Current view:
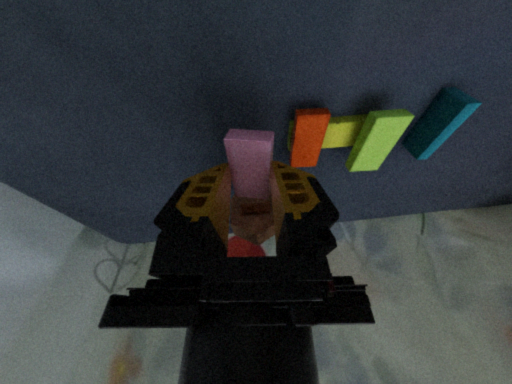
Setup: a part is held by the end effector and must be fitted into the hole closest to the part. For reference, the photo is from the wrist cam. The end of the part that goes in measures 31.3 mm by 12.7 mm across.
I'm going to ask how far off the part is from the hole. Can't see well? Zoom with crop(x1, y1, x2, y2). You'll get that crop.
crop(200, 130, 330, 260)
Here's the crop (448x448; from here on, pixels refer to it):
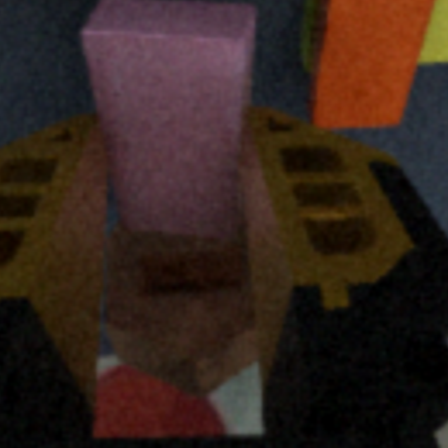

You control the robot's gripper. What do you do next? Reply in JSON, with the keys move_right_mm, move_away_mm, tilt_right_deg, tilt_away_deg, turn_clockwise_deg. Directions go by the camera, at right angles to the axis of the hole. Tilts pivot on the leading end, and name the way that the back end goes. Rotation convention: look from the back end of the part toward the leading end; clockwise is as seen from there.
{"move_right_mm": 0.3, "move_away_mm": -0.4, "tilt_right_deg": -2, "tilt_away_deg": -1, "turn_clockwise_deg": -12}

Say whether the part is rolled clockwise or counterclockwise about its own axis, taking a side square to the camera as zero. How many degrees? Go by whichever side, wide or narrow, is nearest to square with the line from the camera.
clockwise, 12 deg

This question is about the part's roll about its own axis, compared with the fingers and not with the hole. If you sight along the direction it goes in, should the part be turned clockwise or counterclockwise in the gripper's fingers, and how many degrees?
Counterclockwise, 9 degrees

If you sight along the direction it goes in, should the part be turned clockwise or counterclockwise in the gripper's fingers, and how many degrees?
Counterclockwise, 9 degrees
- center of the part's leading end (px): [183, 218]
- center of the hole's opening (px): [190, 271]
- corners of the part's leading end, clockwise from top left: [132, 194], [243, 206], [238, 243], [121, 230]
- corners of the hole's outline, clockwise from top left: [136, 256], [241, 248], [245, 288], [136, 296]
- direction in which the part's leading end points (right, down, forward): [0.03, 0.61, 0.79]
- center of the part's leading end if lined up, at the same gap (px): [184, 219]
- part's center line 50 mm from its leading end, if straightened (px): [166, 72]
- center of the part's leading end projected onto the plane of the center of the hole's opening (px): [189, 270]
